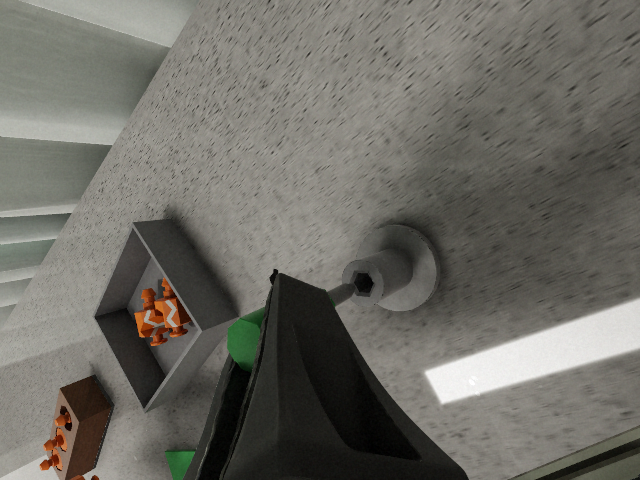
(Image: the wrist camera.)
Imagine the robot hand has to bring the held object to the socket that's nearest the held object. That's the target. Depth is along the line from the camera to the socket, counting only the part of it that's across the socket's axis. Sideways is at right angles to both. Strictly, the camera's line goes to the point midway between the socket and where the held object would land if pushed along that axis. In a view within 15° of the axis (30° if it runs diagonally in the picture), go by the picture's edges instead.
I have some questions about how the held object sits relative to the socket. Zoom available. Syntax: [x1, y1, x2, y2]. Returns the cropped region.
[290, 230, 390, 330]
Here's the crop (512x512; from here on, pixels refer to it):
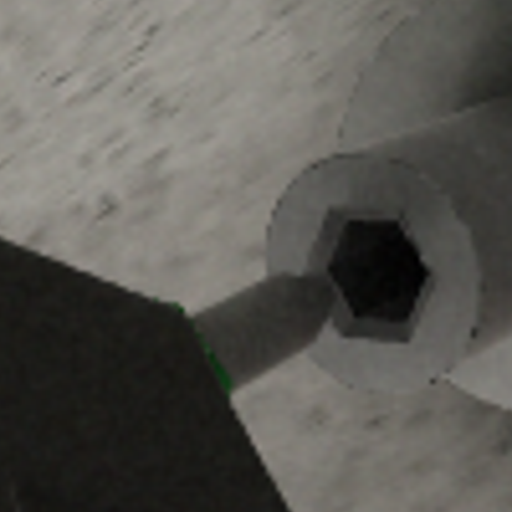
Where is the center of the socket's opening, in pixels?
(369,274)
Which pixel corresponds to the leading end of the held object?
(321,293)
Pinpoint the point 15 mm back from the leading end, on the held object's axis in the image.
(243,337)
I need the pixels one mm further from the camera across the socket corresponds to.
9.6
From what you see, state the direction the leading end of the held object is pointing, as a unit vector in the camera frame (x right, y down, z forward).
[0.50, -0.14, 0.85]
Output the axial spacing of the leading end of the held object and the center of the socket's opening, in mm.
3 mm
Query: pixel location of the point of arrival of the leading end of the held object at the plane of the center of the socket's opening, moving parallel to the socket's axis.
(336,286)
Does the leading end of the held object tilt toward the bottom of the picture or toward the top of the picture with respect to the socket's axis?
up
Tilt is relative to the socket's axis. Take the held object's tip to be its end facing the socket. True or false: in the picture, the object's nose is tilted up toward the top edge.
True
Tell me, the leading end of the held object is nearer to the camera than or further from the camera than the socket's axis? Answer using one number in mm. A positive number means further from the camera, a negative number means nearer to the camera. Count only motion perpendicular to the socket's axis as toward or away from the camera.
4
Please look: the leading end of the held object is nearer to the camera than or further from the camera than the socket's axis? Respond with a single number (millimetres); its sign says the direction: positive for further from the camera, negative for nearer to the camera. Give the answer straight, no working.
4
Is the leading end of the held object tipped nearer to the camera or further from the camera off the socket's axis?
further
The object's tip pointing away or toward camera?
away
